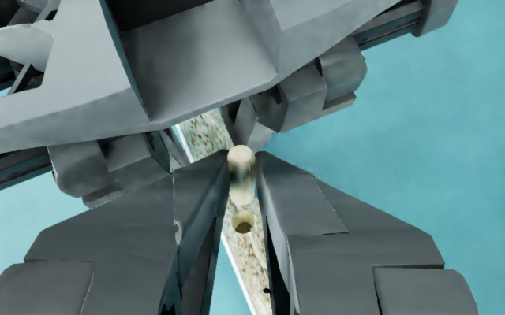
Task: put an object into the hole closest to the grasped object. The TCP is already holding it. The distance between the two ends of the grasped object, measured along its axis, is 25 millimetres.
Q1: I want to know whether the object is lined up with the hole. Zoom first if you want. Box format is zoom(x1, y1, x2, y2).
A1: zoom(150, 140, 290, 280)
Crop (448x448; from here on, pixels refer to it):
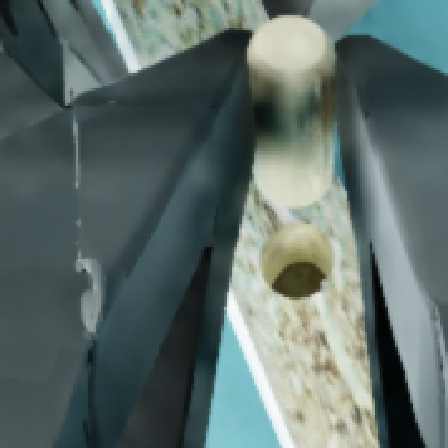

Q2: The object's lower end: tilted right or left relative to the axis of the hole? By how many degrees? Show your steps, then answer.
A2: Lower end at (293, 181)
20 mm back along its center line: (291, 70)
If it were straight, that would be at (287, 119)
The difference has a component of 3.4 px right
At about 11.08 px/mm, that's 3.4 / 11.08 = 0.3 mm
Its top leans asin(0.3 / 20) = 1° that way, so its lower end points left
Answer: left, 1°

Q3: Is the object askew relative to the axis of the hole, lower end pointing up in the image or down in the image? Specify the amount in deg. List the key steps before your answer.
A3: Lower end at (293, 181)
20 mm back along its center line: (291, 70)
If it were straight, that would be at (287, 119)
The difference has a component of 51.1 px up in the image
At about 10.48 px/mm, that's 51.1 / 10.48 = 4.9 mm
Its top leans asin(4.9 / 20) = 14° that way, so its lower end points down in the image
Answer: down, 14°

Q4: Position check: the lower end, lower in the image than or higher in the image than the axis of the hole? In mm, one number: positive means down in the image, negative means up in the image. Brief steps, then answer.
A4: Lower end at (293, 181), hole at (297, 260)
Gap along the axis ≈ 15.3 mm
Pushed straight in, it lands at (297, 221)
Its miss has a component of 38.9 px up in the image
Scale that way ≈ 9.03 px/mm
Offset = 38.9 / 9.03 = 4.3 mm
Answer: -4.3

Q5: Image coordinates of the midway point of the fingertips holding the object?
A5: (296, 46)

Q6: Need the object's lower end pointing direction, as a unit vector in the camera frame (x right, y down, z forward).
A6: [-0.01, 0.57, 0.82]

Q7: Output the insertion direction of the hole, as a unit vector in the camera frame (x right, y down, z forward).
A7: [0.01, 0.35, 0.94]

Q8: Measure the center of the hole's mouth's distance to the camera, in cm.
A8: 19.1 cm

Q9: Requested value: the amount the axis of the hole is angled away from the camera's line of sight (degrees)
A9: 14°
